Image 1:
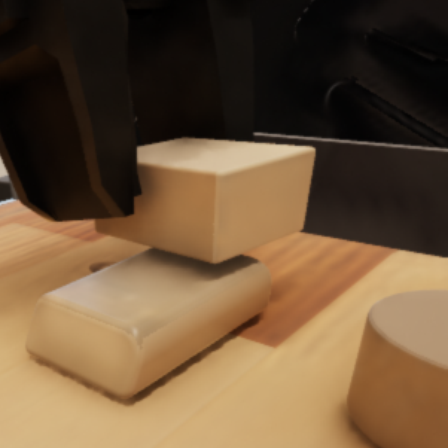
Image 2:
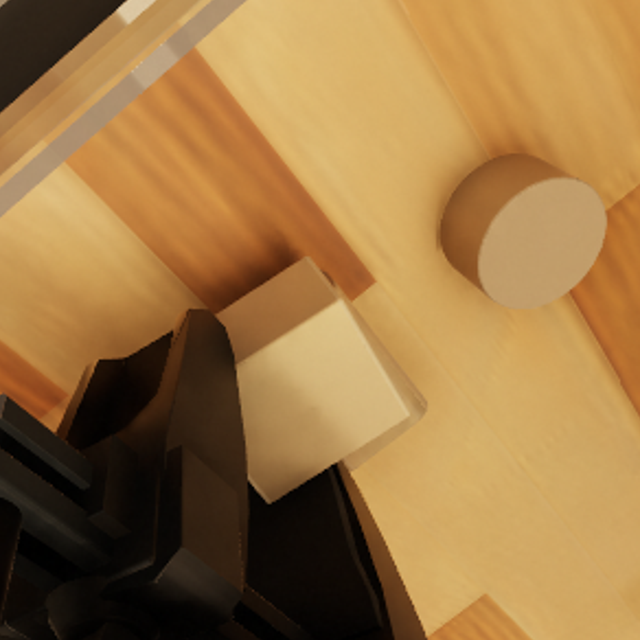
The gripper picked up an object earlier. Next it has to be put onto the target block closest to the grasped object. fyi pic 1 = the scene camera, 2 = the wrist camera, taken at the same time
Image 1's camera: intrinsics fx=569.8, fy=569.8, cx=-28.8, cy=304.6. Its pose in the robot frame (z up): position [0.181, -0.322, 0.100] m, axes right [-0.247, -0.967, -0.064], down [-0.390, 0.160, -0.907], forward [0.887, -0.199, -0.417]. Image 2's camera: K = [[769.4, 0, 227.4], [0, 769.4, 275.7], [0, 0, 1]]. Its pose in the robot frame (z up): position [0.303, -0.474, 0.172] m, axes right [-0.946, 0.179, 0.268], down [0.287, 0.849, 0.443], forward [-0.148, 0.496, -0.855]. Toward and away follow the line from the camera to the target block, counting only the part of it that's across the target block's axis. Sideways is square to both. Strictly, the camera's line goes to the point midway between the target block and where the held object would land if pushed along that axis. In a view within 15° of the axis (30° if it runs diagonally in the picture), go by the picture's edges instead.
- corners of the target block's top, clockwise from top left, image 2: (244, 365), (334, 294), (430, 417), (350, 478)
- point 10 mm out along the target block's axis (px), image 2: (364, 424)
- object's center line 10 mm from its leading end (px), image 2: (289, 385)
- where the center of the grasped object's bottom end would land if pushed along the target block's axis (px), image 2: (268, 347)

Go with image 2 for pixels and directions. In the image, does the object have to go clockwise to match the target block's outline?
No.

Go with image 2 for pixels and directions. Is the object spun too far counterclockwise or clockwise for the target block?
Clockwise
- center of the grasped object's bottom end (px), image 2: (272, 353)
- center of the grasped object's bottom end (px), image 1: (194, 232)
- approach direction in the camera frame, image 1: [0.06, 0.91, 0.42]

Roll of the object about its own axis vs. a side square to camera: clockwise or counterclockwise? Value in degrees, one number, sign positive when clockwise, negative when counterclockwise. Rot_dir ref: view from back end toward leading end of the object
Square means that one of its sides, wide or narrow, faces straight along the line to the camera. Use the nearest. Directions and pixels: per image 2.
-5
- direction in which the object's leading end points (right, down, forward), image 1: [0.07, 0.92, 0.40]
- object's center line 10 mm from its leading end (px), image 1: (198, 183)
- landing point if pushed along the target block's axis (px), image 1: (193, 242)

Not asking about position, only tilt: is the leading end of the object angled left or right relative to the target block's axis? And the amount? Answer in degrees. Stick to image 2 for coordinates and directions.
1° right
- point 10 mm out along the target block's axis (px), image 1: (160, 221)

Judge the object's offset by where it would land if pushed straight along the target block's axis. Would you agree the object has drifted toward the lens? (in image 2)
Yes

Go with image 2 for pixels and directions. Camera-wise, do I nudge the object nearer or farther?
farther
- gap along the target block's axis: 2.1 mm
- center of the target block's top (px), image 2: (343, 393)

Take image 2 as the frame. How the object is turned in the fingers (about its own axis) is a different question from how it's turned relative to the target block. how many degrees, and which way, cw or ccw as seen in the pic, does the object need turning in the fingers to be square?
6° ccw

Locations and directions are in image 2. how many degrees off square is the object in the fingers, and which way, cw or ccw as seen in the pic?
6° cw
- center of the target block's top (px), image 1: (156, 275)
